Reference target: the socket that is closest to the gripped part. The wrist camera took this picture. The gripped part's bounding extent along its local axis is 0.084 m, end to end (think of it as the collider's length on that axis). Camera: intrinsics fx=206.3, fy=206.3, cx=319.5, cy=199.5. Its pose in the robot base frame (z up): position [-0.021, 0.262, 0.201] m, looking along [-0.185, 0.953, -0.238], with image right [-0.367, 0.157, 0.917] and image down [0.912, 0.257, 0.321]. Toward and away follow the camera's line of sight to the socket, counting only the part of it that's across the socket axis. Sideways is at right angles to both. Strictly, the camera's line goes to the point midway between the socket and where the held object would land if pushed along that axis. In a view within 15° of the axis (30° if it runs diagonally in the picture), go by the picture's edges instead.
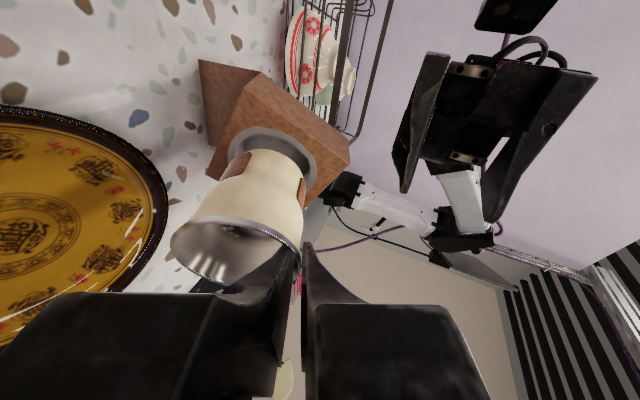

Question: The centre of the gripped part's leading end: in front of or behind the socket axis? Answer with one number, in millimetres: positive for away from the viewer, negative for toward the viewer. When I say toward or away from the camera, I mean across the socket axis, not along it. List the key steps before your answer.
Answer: Leading end at (269, 179), socket at (272, 168)
Gap along the axis ≈ 11.7 mm
Pushed straight in, it lands at (272, 172)
Its miss has a component of 3.4 px away from the viewer
Scale that way ≈ 0.84 px/mm
Offset = 3.4 / 0.84 = 4.0 mm
Final answer: 4.0
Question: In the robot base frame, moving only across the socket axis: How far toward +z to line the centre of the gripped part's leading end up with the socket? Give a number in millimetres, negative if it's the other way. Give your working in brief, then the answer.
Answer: Move to the right ≈ -0.4 mm, along [-0.05, 0.48, 0.88]
Move away from the viewer ≈ -4.1 mm, along [0.63, 0.69, -0.35]
z: -0.4 × 0.88 + -4.1 × -0.35 = 1.1 mm
Final answer: 1.1
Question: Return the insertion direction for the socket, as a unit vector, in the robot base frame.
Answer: [-0.77, 0.54, -0.34]
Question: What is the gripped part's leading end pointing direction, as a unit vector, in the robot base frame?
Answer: [-0.78, 0.52, -0.35]
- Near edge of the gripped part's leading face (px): (280, 152)
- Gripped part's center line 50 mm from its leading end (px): (253, 221)
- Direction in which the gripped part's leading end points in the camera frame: [0.05, -0.68, 0.73]
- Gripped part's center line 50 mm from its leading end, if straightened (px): (252, 220)
